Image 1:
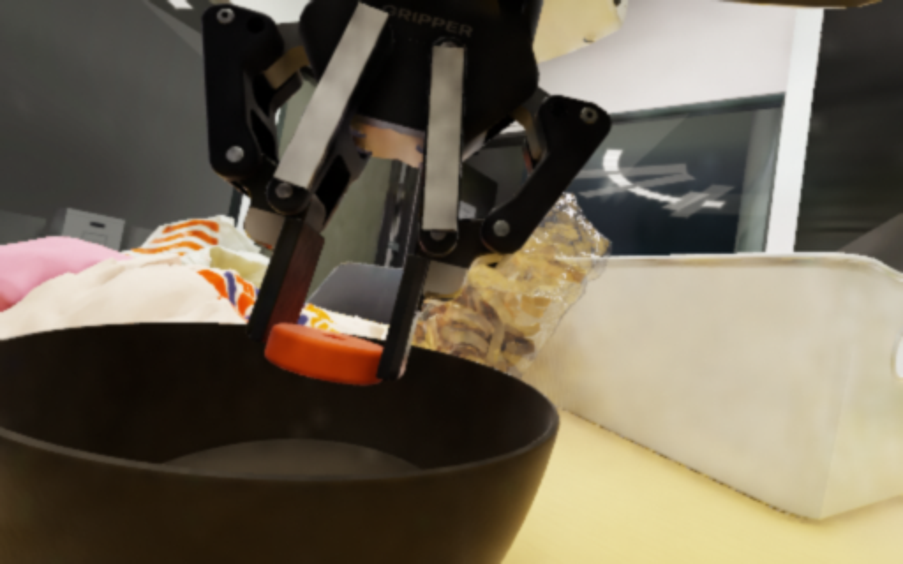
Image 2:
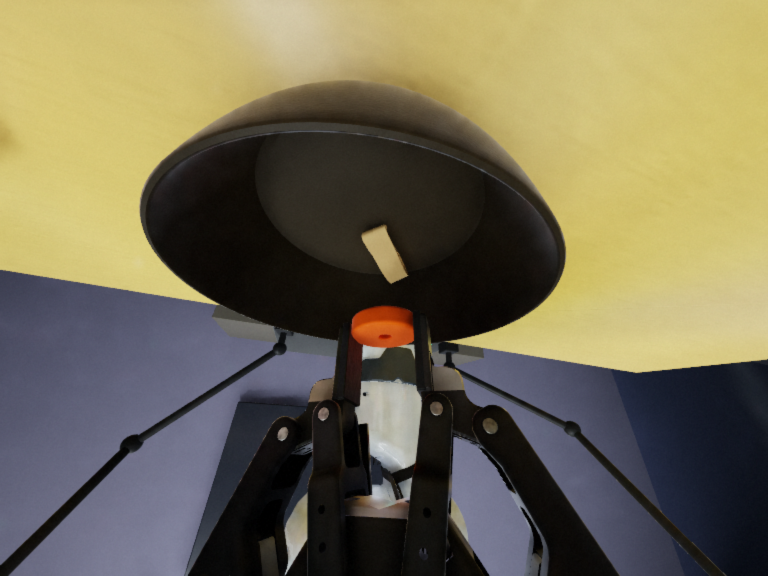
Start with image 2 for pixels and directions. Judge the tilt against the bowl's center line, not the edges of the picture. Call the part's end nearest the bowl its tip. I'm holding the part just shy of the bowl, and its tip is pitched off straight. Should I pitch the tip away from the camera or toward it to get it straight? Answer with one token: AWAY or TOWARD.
TOWARD
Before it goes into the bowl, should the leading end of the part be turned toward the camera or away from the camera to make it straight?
toward
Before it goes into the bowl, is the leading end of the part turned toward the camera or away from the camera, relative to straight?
away
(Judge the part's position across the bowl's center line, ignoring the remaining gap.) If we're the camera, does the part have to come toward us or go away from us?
toward us
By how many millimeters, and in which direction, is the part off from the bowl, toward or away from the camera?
16.7 mm away from the camera
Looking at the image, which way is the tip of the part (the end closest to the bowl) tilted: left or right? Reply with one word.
left
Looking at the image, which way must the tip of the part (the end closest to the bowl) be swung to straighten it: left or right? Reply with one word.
right
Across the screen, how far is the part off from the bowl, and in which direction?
13.5 mm to the right
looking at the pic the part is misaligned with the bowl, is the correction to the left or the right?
to the left
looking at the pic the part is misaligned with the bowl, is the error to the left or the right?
to the right
